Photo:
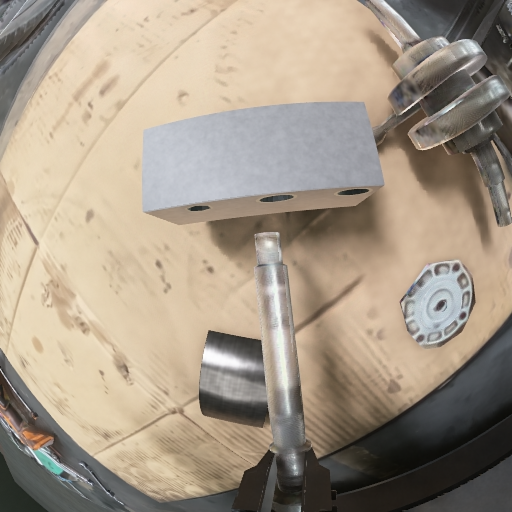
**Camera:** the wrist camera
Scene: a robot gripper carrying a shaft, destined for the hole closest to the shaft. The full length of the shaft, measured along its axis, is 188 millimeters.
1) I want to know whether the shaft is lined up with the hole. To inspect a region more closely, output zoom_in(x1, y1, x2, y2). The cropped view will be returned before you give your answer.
zoom_in(130, 140, 370, 380)
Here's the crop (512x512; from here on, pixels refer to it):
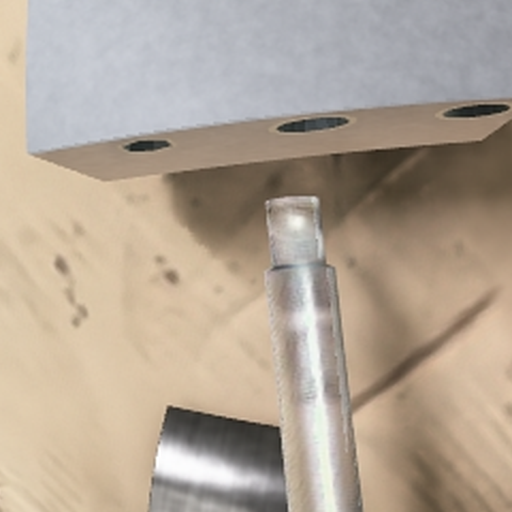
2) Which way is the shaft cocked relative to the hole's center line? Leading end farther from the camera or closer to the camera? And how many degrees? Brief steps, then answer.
Leading end at (292, 199)
50 mm back along its center line: (314, 414)
If it were straight, that would be at (313, 411)
The difference has a component of 3.8 px closer to the camera
At about 1.17 px/mm, that's 3.8 / 1.17 = 3.2 mm
Its back end leans asin(3.2 / 50) = 4° that way, so its leading end points farther from the camera
=> Farther, 4 degrees
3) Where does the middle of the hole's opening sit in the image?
(312, 125)
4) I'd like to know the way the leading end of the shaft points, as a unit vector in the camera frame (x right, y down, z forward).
[-0.10, -0.99, 0.09]
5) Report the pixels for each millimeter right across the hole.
4.3
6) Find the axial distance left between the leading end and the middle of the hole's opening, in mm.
16.6 mm
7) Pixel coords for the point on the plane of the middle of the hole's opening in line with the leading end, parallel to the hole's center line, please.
(284, 129)
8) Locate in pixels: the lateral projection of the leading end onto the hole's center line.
(320, 195)
